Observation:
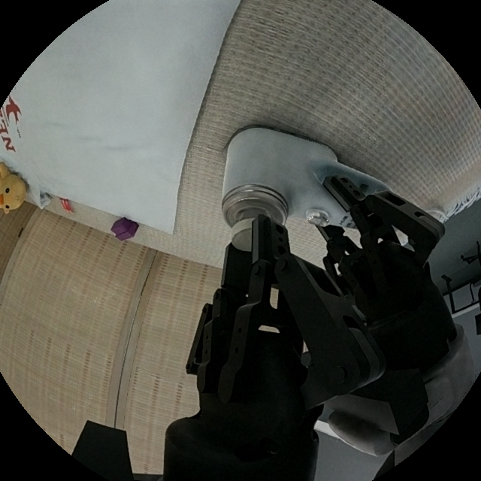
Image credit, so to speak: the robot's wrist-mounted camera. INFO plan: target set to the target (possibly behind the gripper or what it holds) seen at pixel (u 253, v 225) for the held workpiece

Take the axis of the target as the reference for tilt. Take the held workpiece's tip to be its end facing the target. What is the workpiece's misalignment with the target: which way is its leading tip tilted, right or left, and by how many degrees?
Left, 11 degrees
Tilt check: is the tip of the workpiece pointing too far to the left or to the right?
left
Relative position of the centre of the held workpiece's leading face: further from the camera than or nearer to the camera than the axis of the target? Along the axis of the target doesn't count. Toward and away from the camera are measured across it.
nearer
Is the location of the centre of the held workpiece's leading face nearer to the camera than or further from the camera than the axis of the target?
nearer
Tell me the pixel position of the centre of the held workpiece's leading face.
(251, 231)
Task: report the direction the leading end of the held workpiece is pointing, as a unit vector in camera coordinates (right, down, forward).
[-0.06, -0.82, 0.57]
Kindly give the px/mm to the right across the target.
1.3
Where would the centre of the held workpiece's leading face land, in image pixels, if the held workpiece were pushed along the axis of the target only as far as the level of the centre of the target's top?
(252, 223)
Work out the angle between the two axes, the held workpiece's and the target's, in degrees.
12°
